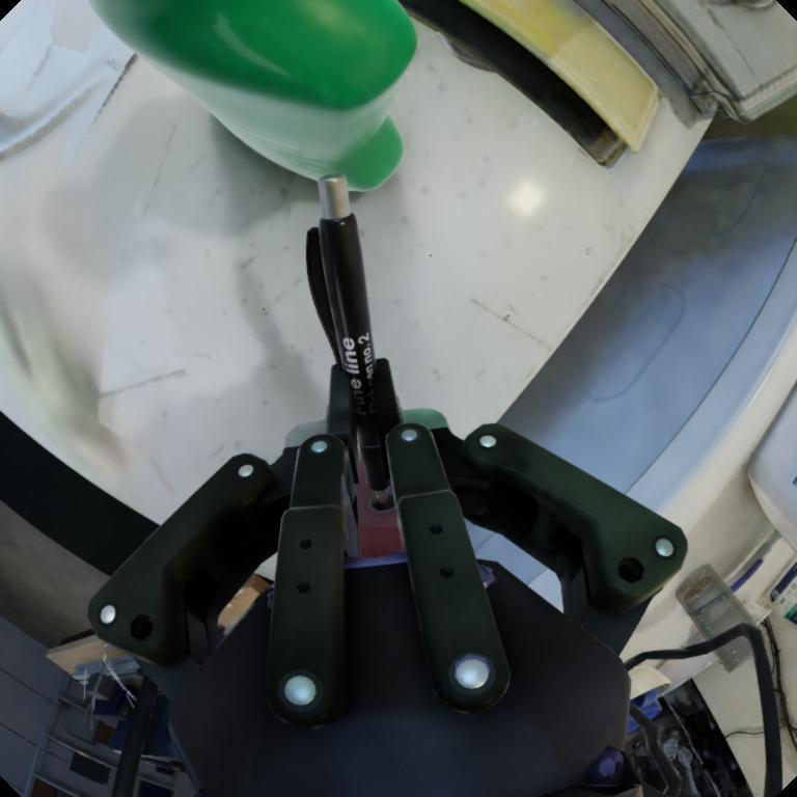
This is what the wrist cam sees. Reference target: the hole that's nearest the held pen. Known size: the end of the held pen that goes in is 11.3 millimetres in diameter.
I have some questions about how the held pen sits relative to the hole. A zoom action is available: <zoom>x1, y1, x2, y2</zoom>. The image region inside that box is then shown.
<zoom>320, 410, 440, 530</zoom>
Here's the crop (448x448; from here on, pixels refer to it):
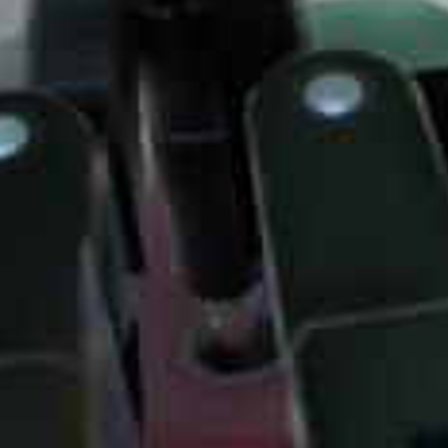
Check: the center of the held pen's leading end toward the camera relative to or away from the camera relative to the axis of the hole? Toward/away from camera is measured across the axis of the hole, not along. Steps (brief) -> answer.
Leading end at x=235, y=341, hole at x=237, y=342
Gap along the axis ≈ 5.4 mm
Pushed straight in, it lands at x=240, y=371
Its miss has a component of 28.5 px toward the camera
Scale that way ≈ 4.68 px/mm
Offset = 28.5 / 4.68 = 6.1 mm
Answer: toward
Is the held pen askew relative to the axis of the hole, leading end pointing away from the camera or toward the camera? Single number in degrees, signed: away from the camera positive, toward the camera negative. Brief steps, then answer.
If it were straight, the held pen would be seen about 50° from end-on
It's seen about 30° from end-on
Its rear end leans 50 - 30 = 20° toward the camera, so its leading end points away from the camera
Answer: 20
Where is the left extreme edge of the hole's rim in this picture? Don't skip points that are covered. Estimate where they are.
x=189, y=349
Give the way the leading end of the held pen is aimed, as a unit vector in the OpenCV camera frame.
[0.06, 0.71, 0.71]
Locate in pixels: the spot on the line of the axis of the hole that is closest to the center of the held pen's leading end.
x=233, y=313
